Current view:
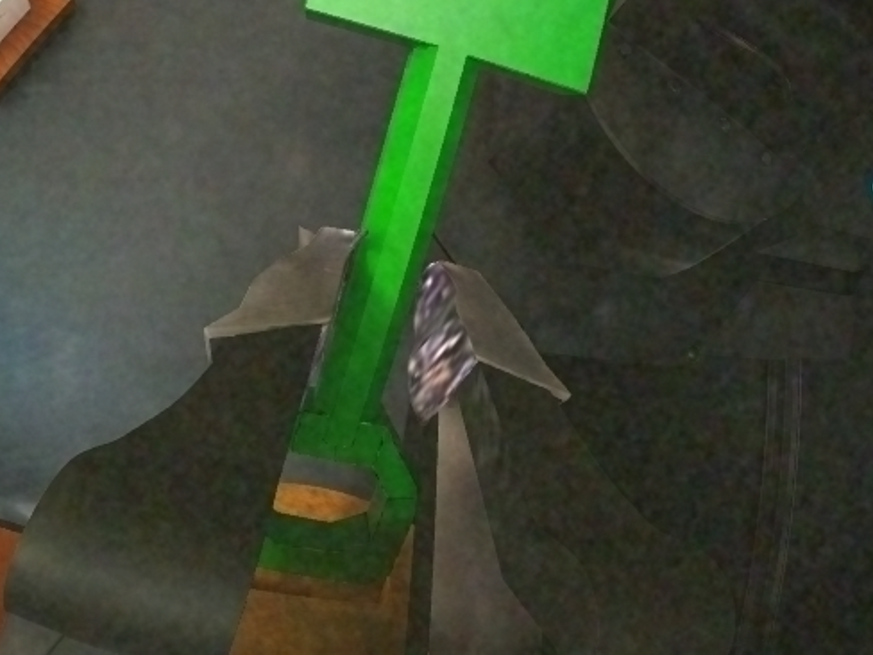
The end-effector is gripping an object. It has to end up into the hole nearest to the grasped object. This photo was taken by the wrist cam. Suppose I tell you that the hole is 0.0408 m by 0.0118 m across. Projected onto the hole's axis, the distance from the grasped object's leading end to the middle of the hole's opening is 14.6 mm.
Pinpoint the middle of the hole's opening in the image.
[309, 580]
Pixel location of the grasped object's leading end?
[295, 559]
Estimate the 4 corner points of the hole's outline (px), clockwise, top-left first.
[228, 551], [388, 572], [393, 604], [223, 584]
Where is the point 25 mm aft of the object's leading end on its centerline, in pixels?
[321, 476]
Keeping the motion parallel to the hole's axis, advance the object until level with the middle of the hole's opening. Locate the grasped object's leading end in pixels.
[286, 598]
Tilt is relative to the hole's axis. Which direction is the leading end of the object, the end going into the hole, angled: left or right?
left
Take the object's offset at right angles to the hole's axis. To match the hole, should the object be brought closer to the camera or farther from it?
Farther
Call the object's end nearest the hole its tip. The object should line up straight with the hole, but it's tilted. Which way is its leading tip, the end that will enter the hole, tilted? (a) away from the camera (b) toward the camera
b
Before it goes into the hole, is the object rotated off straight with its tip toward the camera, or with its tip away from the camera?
It's rotated with its tip toward the camera.
